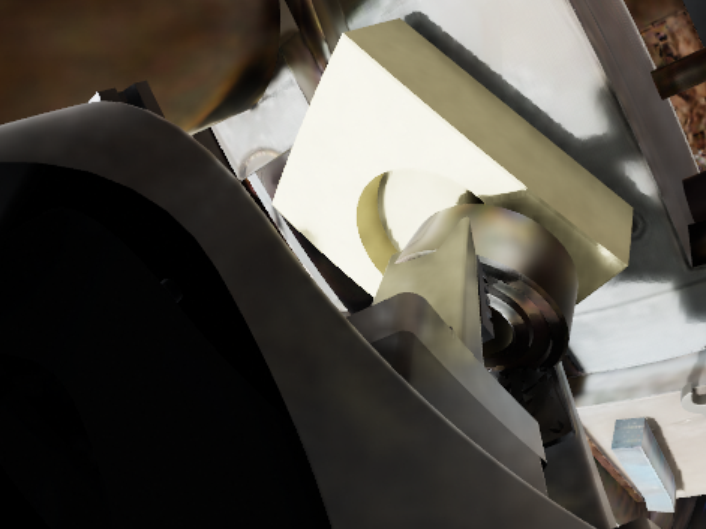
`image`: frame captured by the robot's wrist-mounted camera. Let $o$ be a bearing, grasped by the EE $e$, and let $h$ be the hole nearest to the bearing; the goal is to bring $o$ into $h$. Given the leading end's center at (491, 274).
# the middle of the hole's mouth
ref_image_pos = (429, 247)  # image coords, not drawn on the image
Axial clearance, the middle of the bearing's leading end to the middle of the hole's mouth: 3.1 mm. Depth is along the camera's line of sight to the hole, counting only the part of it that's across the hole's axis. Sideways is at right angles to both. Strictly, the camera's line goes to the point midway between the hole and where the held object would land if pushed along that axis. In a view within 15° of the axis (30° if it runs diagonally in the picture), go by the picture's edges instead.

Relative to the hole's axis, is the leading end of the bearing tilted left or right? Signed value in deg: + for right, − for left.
-3

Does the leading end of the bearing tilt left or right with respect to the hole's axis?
left

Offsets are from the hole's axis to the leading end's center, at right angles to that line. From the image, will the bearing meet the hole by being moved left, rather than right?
Yes

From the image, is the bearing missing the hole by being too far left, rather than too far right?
No
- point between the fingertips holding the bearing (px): (476, 303)
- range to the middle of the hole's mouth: 13.5 cm
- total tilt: 4 degrees
